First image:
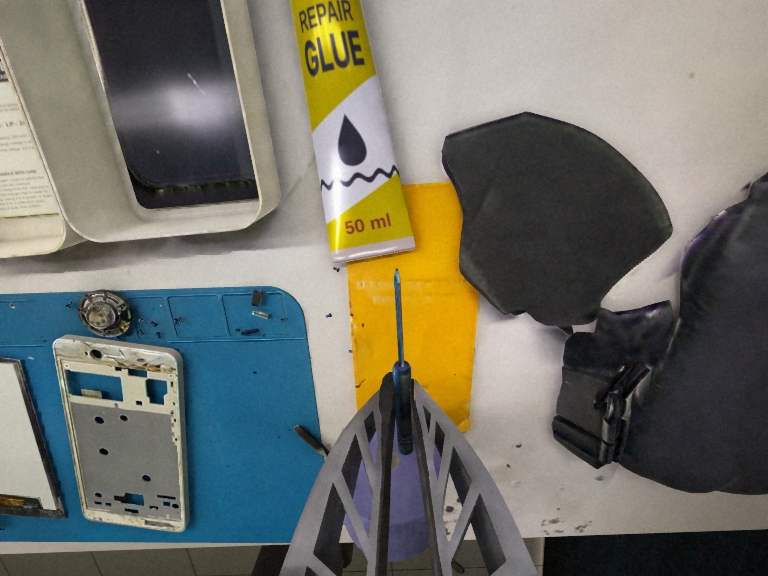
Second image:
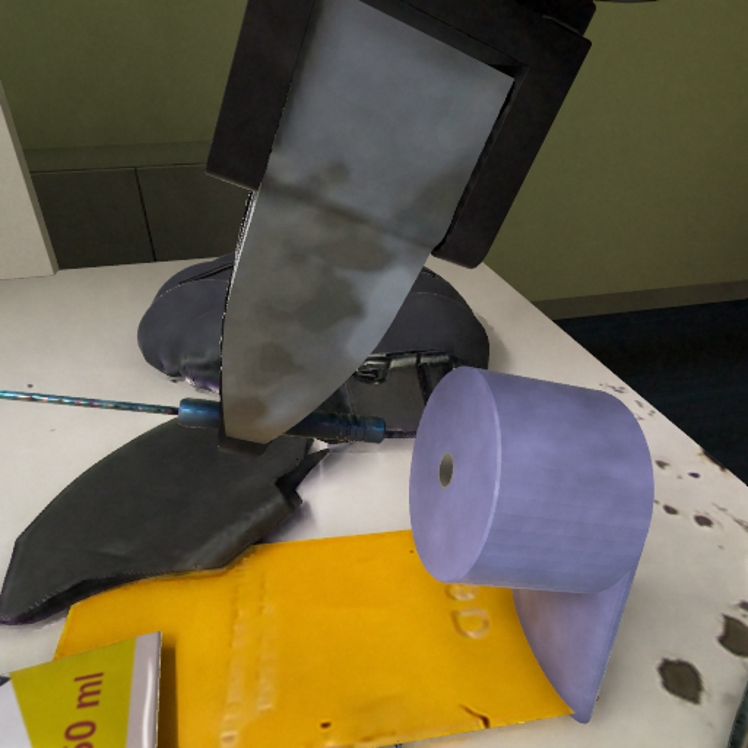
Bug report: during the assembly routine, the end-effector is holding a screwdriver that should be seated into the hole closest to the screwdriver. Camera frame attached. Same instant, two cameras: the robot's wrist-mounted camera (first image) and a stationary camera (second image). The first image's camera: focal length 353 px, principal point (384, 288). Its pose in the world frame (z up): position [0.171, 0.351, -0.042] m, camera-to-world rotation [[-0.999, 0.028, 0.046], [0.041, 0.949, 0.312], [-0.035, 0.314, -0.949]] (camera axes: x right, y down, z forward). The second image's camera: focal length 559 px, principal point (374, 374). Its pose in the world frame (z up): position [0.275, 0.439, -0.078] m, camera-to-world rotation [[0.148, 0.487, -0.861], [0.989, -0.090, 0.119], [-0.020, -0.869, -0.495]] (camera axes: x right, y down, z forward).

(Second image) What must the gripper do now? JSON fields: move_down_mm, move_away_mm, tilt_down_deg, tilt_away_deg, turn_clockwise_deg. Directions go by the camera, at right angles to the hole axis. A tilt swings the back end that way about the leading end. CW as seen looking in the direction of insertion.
{"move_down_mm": 7.0, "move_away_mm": -3.6, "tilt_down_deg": -3, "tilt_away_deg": -1, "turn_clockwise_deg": 0}
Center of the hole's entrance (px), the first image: (389, 460)
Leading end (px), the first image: (405, 448)
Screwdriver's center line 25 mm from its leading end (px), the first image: (403, 406)
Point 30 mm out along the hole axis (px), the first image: (386, 417)
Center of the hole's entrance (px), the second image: (445, 470)
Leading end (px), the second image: (382, 430)
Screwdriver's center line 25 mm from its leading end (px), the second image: (274, 420)
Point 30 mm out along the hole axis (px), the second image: (319, 453)
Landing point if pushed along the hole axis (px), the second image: (443, 439)
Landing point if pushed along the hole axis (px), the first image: (406, 469)

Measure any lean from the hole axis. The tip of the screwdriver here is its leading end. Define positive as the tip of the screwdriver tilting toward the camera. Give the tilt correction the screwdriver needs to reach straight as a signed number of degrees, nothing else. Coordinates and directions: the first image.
-3

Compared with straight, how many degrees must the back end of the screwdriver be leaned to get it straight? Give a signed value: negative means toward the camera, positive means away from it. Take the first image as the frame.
-3°

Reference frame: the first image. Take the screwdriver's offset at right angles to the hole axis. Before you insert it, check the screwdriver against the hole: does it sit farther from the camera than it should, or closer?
Closer
